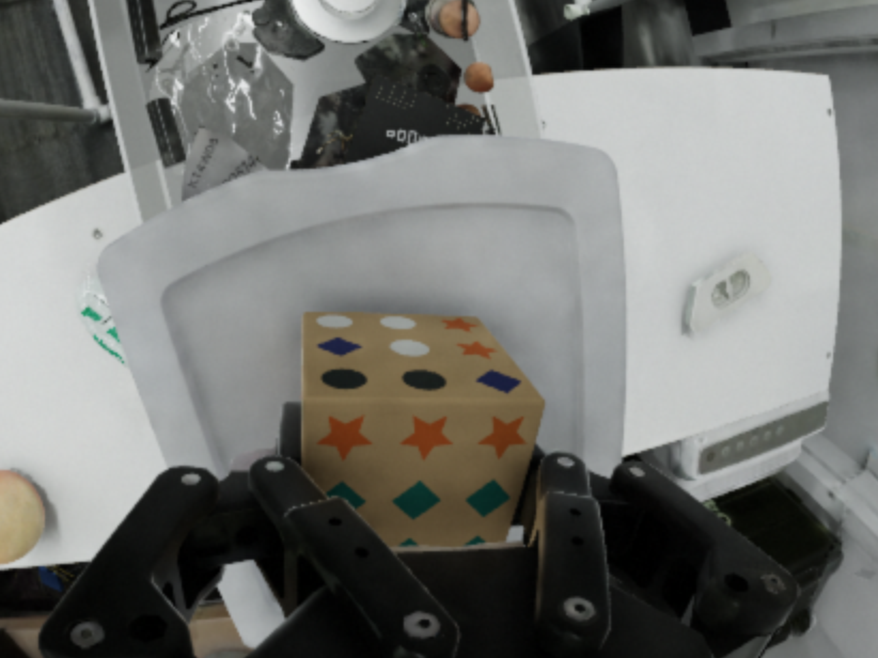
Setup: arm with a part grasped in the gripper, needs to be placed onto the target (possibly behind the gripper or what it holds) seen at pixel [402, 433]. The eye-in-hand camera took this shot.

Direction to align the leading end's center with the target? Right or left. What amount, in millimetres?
2.2 mm right

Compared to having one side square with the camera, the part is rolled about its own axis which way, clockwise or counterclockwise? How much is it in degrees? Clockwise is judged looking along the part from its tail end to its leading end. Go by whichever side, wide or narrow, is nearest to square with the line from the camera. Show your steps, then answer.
Across its leading end, its midline runs from (301,391) to (466,393)
Square to the camera, that would run from (305,416) to (466,368)
So it's rolled about 20° clockwise
=> 20° clockwise

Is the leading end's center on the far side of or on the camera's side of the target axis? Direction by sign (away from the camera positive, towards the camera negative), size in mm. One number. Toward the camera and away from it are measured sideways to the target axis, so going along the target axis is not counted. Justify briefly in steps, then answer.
Leading end at (385,392), target at (402,433)
Gap along the axis ≈ 3.8 mm
Pushed straight on, it lands at (384,387)
Its miss has a component of 49.0 px towards the camera
Scale that way ≈ 2.52 px/mm
Offset = 49.0 / 2.52 = 19.4 mm
=> -19.4

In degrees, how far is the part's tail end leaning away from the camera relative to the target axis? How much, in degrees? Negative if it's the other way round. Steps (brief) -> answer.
If it were straight, the part would be seen about 24° from end-on
It's seen about 29° from end-on
Its tail end leans 29 - 24 = 5° away from the camera, so its leading end points towards the camera
=> 5

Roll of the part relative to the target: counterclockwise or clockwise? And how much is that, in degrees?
14° clockwise

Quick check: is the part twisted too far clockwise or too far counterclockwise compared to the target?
clockwise
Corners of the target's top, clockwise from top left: (153,267), (567,185), (574,552), (270,608)
